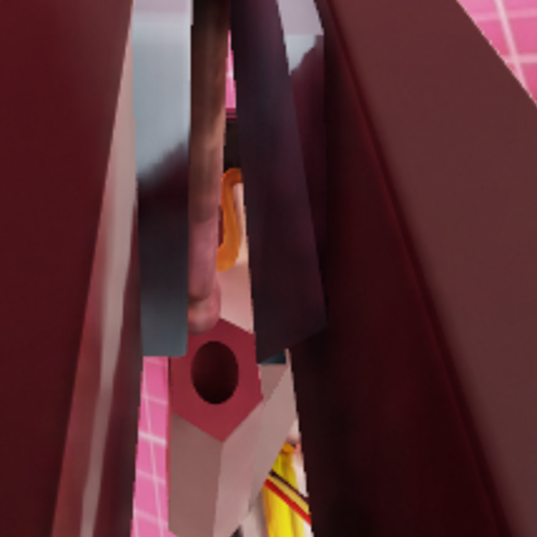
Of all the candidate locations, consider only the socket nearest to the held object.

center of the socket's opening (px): (215, 371)
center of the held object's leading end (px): (195, 307)
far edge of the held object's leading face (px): (198, 279)
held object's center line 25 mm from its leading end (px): (200, 183)
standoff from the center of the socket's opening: 28.9 mm
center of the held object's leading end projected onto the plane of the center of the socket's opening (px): (189, 408)
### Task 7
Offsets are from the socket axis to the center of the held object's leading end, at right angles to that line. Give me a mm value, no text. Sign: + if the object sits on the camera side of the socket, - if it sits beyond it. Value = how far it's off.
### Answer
5.3
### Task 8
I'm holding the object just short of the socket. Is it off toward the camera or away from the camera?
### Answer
It's off toward the camera.
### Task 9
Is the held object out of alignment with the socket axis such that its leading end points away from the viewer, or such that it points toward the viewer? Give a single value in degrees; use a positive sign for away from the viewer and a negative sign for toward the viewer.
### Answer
-4.2
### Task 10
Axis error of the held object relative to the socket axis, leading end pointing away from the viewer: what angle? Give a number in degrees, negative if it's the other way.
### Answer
-4.2
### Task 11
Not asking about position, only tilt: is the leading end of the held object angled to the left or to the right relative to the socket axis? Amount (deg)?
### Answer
0.9 degrees right
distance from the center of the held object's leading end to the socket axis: 6.5 mm
